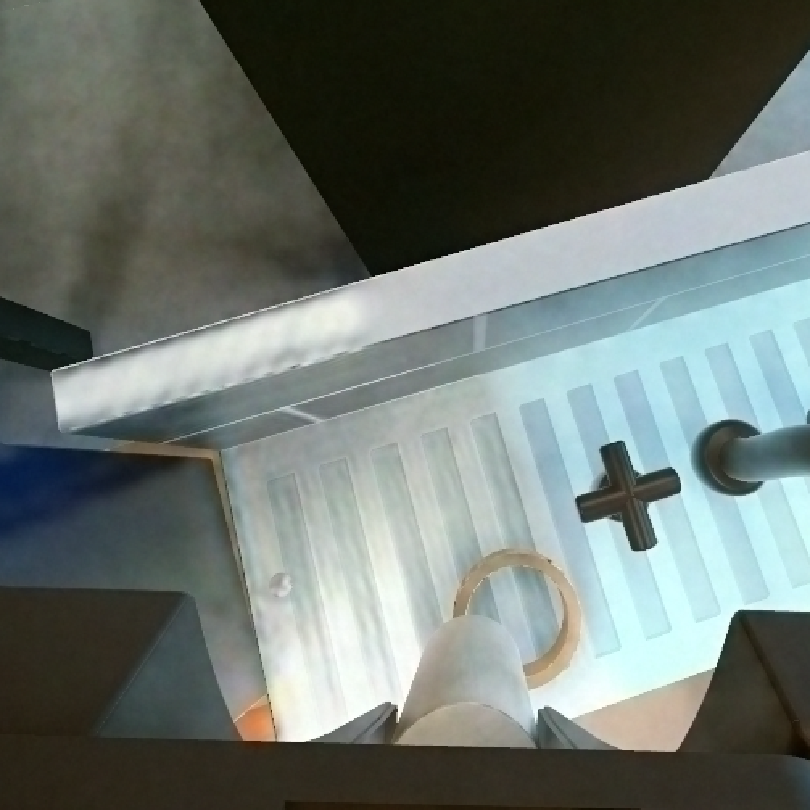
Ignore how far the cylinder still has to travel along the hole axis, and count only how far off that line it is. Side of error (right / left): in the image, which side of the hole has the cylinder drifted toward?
Left
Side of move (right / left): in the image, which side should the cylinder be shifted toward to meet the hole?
Right
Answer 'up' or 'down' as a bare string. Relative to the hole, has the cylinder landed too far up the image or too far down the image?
down
